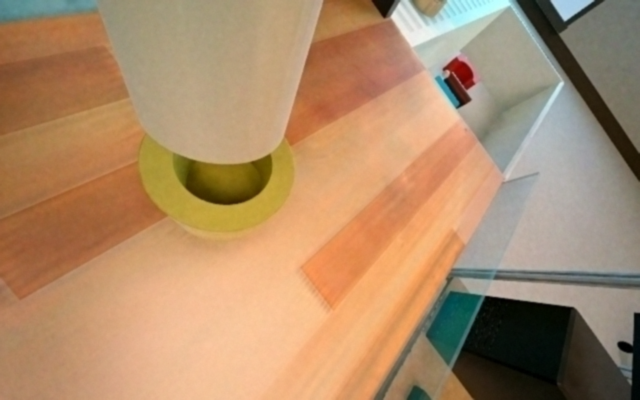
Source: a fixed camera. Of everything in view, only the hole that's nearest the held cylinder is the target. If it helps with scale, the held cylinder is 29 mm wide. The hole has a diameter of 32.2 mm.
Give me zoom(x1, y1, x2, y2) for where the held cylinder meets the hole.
zoom(40, 0, 380, 340)
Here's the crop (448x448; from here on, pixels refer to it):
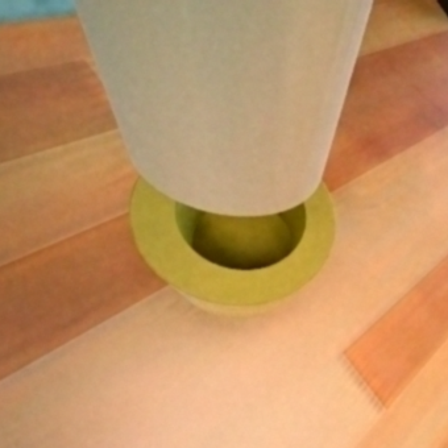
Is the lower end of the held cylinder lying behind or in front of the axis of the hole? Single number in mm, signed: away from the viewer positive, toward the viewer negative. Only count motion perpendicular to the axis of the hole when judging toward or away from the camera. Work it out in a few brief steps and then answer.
Bottom at (237, 151), hole at (246, 211)
Gap along the axis ≈ 30.6 mm
Pushed straight in, it lands at (239, 220)
Its miss has a component of 9.5 px toward the viewer
Scale that way ≈ 3.5 px/mm
Offset = 9.5 / 3.5 = 2.7 mm
Answer: -2.7
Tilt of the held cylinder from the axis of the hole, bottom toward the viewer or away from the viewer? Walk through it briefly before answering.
If it were straight, the held cylinder would be seen about 34° from end-on
It's seen about 52° from end-on
Its top leans 52 - 34 = 18° away from the viewer, so its bottom points toward the viewer
Answer: Toward
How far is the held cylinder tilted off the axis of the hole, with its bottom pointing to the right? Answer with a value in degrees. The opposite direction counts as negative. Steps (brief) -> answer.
Bottom at (237, 151)
10 mm back along its center line: (236, 92)
If it were straight, that would be at (235, 108)
The difference has a component of 1.0 px to the right
At about 8.04 px/mm, that's 1.0 / 8.04 = 0.1 mm
Its top leans asin(0.1 / 10) = 1° that way, so its bottom points to the left
Answer: -1
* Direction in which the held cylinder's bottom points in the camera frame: [-0.35, 0.53, 0.77]
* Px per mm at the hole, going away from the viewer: 3.5
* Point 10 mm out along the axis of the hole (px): (246, 194)
